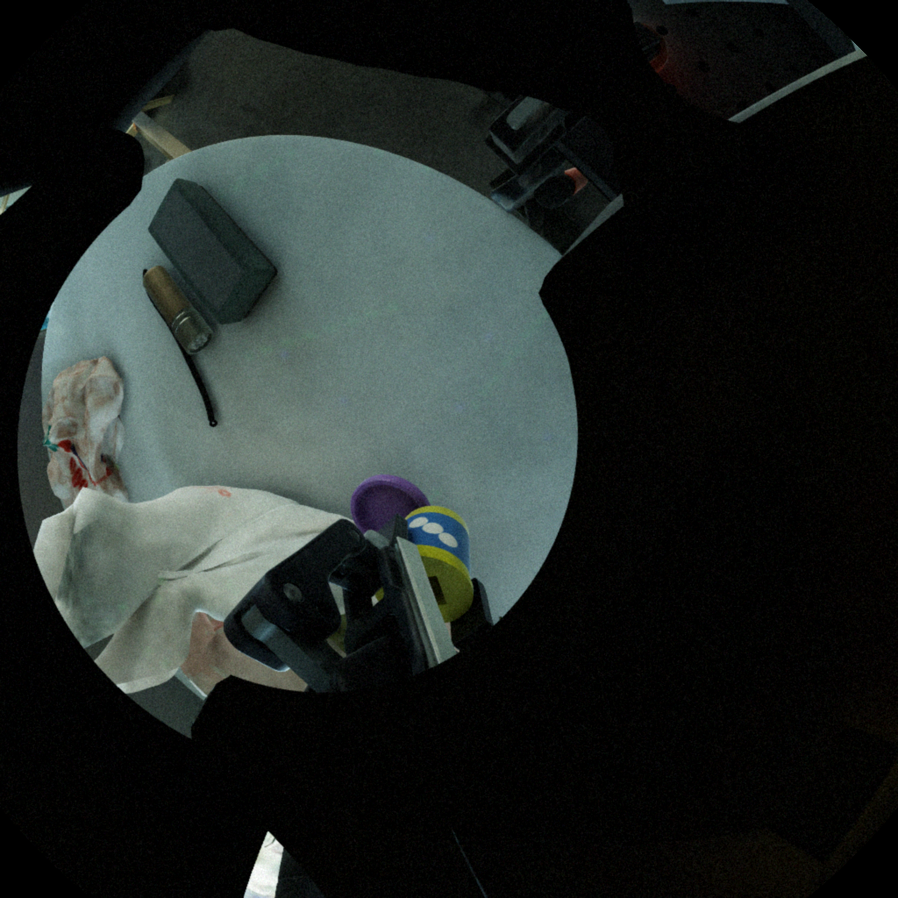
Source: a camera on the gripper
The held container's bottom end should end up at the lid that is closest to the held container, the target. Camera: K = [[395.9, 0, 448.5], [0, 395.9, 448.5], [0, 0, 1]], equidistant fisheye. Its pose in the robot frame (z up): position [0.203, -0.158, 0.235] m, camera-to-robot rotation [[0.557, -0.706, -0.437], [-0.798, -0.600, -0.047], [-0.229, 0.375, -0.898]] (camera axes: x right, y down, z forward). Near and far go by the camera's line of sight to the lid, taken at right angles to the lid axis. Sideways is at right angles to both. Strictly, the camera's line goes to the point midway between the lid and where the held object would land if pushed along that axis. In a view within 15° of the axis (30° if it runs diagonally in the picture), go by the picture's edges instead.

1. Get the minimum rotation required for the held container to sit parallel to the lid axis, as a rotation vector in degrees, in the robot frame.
[-8, -3, 0]
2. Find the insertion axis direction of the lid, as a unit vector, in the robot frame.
[0.00, 0.00, -1.00]
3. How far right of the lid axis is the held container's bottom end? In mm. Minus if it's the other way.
+27.5
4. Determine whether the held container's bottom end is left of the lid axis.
no
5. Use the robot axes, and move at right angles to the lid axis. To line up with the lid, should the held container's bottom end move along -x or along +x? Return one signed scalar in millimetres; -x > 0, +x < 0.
+15.0
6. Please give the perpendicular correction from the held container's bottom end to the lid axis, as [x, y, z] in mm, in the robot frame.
[-15.0, 25.7, 0.0]
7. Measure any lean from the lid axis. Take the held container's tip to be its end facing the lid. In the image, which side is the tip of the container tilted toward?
Left
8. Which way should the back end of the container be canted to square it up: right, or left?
It should be canted left.
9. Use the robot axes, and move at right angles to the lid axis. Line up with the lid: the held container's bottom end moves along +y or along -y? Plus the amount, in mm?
25.7 mm +y
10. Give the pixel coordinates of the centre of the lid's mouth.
[388, 517]
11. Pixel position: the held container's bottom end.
[435, 532]
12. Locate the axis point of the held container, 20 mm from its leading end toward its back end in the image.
[430, 555]
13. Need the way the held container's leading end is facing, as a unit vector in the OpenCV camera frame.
[0.09, -0.41, 0.91]
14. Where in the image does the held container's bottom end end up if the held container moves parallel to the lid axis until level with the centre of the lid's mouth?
[437, 527]
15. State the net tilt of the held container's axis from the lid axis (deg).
8
